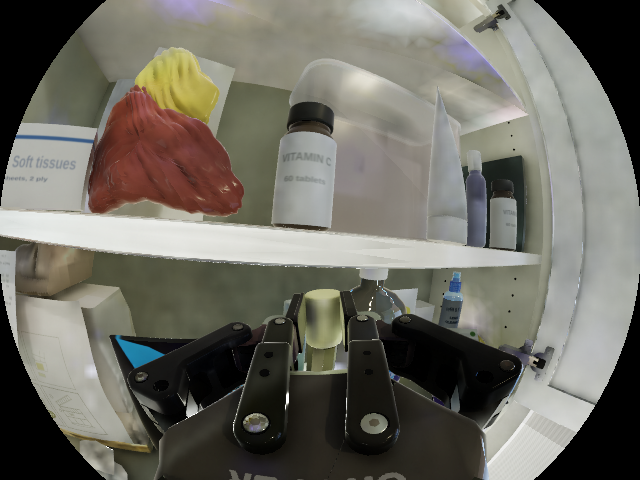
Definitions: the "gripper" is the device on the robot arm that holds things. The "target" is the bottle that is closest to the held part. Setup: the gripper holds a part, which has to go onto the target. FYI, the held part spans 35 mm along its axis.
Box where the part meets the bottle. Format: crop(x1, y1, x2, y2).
crop(290, 270, 390, 370)
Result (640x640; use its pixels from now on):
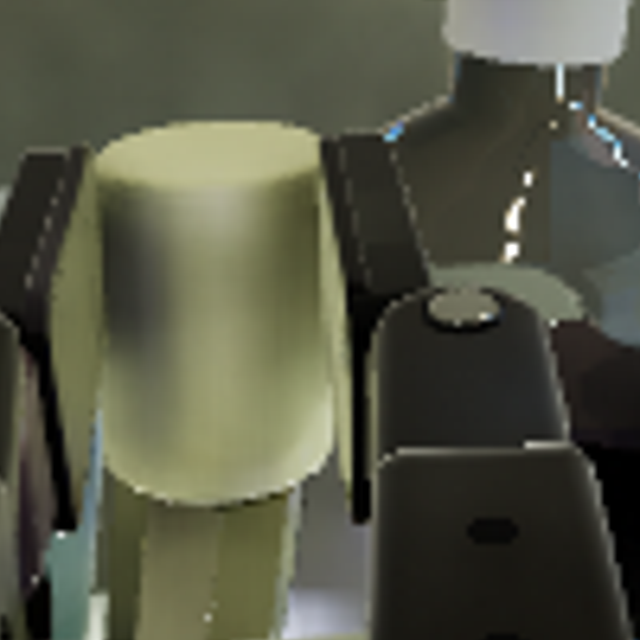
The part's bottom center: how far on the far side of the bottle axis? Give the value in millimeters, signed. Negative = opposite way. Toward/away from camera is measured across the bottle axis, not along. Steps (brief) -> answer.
Bottom at (218, 451), bottle at (211, 465)
Gap along the axis ≈ 2.8 mm
Pushed straight on, it lands at (216, 473)
Its miss has a component of 8.0 px to the near side
Scale that way ≈ 4.06 px/mm
Offset = 8.0 / 4.06 = 2.0 mm
=> -2.0
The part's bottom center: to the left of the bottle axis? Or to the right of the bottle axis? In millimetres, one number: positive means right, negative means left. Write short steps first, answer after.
Bottom at (218, 451), bottle at (211, 465)
Gap along the axis ≈ 2.8 mm
Pushed straight on, it lands at (216, 473)
Its miss has a component of 5.4 px right
Scale that way ≈ 9.16 px/mm
Offset = 5.4 / 9.16 = 0.6 mm
=> 0.6
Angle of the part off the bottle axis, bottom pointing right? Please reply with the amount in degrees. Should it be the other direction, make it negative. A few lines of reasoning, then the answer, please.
Bottom at (218, 451)
30 mm back along its center line: (207, 194)
If it were straight, that would be at (243, 193)
The difference has a component of 36.0 px left
At about 9.77 px/mm, that's 36.0 / 9.77 = 3.7 mm
Its back end leans asin(3.7 / 30) = 7° that way, so its bottom points right
=> 7
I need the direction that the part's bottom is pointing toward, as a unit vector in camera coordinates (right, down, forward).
[0.04, 1.00, 0.04]
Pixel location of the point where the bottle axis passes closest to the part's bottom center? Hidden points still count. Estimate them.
(213, 443)
